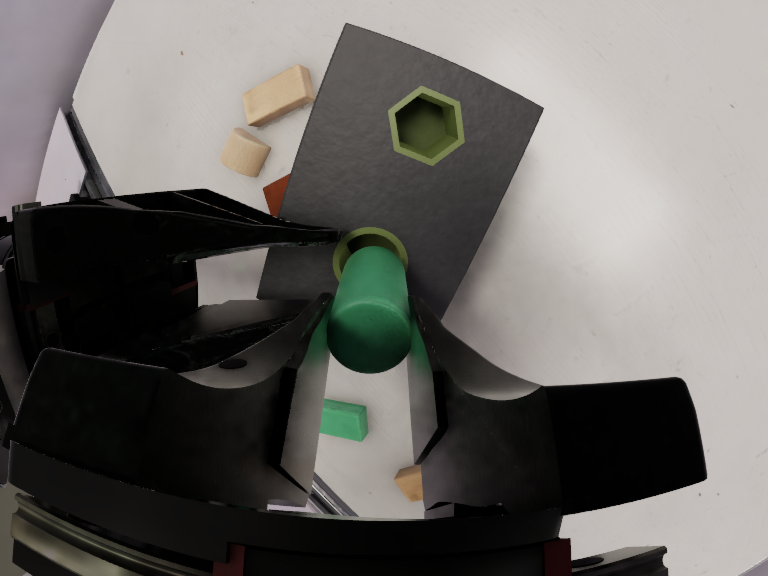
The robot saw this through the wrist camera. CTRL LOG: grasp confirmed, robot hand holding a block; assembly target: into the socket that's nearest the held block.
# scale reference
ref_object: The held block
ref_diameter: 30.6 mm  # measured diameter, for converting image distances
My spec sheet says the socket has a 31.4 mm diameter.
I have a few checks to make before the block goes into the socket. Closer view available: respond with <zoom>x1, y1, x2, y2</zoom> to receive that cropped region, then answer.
<zoom>280, 130, 500, 350</zoom>
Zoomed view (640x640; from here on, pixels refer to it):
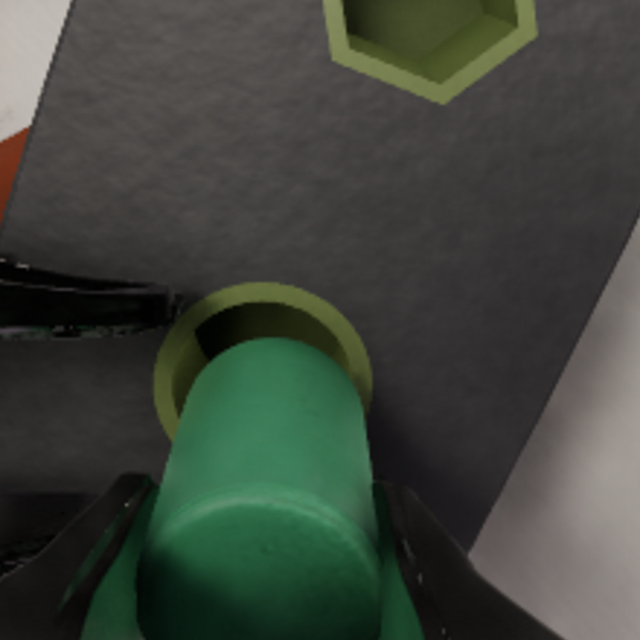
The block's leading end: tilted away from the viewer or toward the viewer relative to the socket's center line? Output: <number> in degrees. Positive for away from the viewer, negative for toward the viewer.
4
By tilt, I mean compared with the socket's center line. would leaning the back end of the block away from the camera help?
yes
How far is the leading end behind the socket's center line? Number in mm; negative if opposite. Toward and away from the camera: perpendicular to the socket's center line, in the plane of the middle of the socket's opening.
3.7
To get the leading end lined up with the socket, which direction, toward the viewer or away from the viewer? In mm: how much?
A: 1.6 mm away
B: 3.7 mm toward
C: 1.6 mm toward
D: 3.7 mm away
B
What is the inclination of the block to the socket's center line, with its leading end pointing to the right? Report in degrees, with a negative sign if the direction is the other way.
0
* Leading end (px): [273, 422]
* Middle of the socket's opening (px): [262, 388]
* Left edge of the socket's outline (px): [170, 381]
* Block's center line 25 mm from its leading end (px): [268, 482]
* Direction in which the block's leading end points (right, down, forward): [0.00, -0.38, 0.92]
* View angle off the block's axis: 21 deg
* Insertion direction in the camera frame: [0.00, -0.45, 0.89]
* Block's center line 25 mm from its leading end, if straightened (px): [268, 493]
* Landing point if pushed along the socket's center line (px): [274, 409]
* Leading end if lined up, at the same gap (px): [261, 401]
